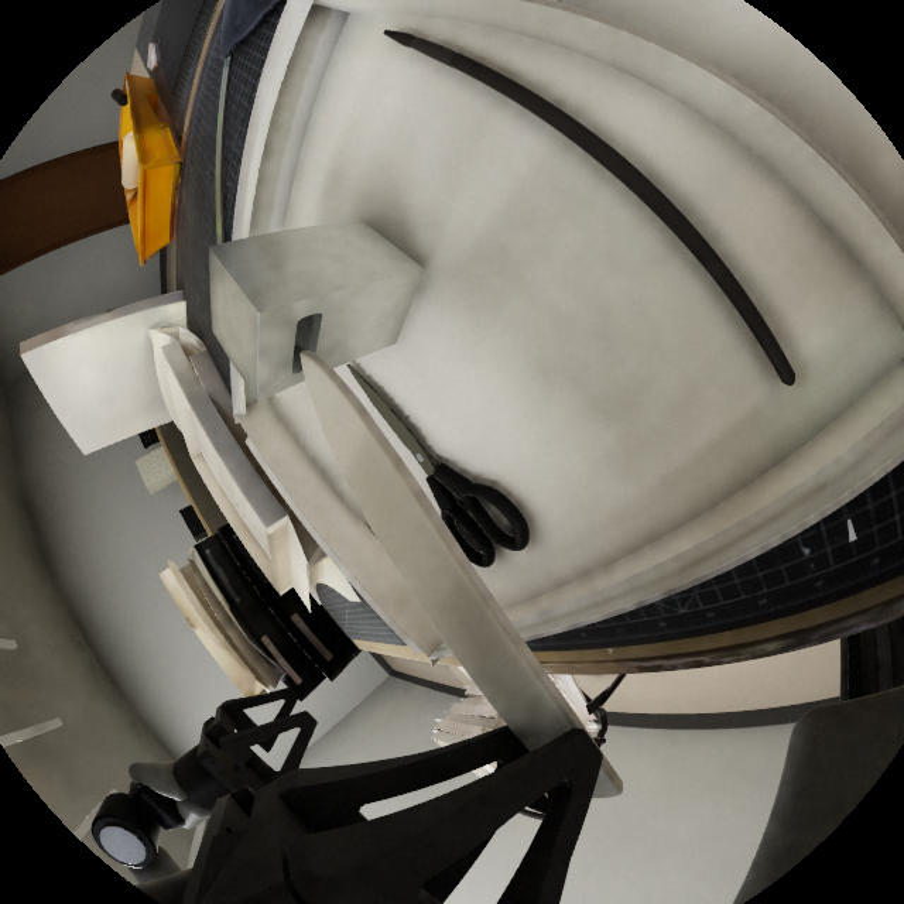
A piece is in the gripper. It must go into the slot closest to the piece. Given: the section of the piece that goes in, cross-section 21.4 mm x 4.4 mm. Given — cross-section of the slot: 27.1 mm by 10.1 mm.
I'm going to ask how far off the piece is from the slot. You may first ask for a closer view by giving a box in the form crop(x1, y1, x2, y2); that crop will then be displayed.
crop(170, 230, 500, 560)
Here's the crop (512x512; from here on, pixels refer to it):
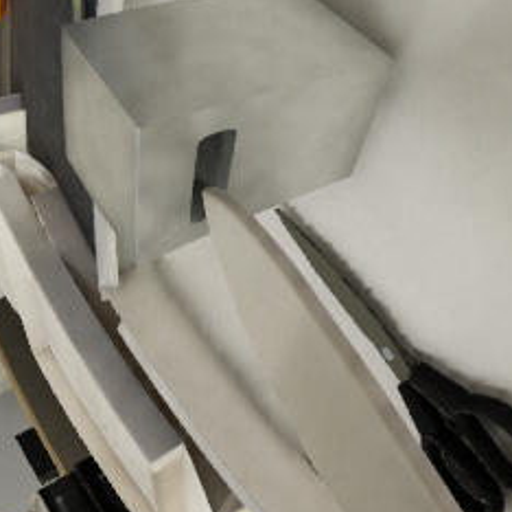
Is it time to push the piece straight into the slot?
Not yet. Swing the piece's rear end 10° right, pivoting on its leading end. Turn it 15° counterclockwise, as seen from its rear end. Move the piece 2.0 mm to the far side. Then guide it straight in.
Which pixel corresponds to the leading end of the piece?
[209, 187]
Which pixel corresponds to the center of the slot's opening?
[211, 178]
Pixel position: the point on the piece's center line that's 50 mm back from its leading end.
[313, 376]
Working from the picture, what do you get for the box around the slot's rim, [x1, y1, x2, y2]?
[189, 129, 236, 223]
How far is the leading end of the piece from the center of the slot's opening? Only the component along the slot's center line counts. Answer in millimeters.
3.1 mm
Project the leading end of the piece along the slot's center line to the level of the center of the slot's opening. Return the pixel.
[202, 179]
